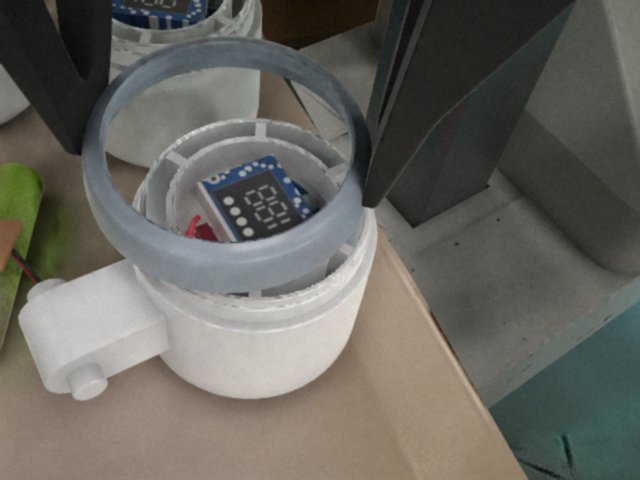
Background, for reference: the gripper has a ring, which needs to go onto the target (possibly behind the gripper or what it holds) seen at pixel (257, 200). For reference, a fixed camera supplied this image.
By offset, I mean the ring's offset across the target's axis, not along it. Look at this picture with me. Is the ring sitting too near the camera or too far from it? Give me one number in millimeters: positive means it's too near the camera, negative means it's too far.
-1.6 mm
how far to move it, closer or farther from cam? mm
closer, 1.6 mm
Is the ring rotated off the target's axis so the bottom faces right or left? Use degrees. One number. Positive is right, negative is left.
1
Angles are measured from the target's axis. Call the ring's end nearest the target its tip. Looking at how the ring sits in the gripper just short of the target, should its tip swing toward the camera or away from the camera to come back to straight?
Its tip should swing 4° toward the camera.
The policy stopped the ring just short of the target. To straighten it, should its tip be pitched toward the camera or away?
Its tip should be pitched toward the camera.
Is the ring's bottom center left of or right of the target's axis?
left
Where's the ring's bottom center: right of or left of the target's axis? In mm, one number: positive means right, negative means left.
-5.9
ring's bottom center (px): (230, 167)
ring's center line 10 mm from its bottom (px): (229, 138)
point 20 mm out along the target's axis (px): (260, 141)
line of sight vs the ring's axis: 35 degrees
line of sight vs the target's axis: 37 degrees
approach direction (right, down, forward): [-0.11, 0.55, 0.83]
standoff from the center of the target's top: 9.6 mm
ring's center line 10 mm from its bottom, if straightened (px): (230, 135)
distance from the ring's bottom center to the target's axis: 6.1 mm
